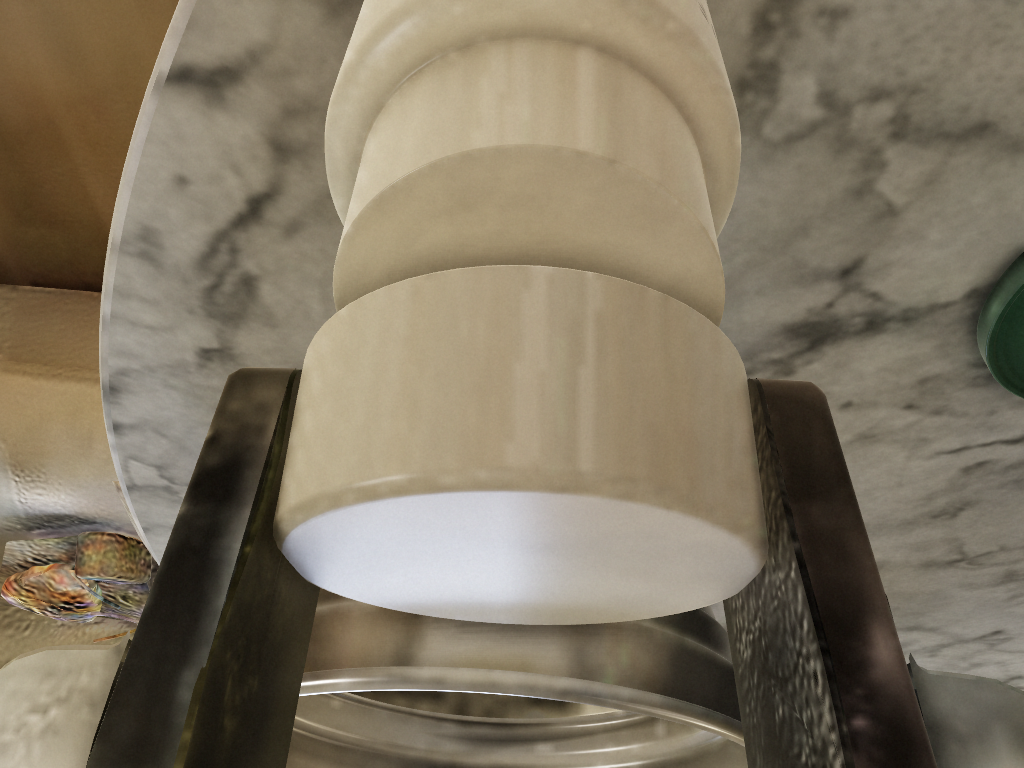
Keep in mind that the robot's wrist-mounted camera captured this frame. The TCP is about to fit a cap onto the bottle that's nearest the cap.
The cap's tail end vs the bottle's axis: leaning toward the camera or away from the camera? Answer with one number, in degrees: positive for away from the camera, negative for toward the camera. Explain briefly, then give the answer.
Leading end at x=524, y=400
10 mm back along its center line: x=522, y=489
If it were straight, that would be at x=522, y=481
The difference has a component of 9.1 px away from the camera
At about 5.31 px/mm, that's 9.1 / 5.31 = 1.7 mm
Its tail end leans asin(1.7 / 10) = 10° that way, so its leading end points toward the camera
Answer: 10

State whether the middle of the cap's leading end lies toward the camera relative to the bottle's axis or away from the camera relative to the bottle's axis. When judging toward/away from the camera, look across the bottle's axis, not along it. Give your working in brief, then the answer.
Leading end at x=524, y=400, bottle at x=528, y=319
Gap along the axis ≈ 6.3 mm
Pushed straight on, it lands at x=526, y=355
Its miss has a component of 35.9 px away from the camera
Scale that way ≈ 6.26 px/mm
Offset = 35.9 / 6.26 = 5.7 mm
Answer: Away

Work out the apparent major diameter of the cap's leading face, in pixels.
442

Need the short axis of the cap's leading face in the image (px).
218

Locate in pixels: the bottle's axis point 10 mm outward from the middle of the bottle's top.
x=526, y=393

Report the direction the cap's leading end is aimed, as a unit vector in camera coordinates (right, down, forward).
[0.03, -0.87, 0.49]
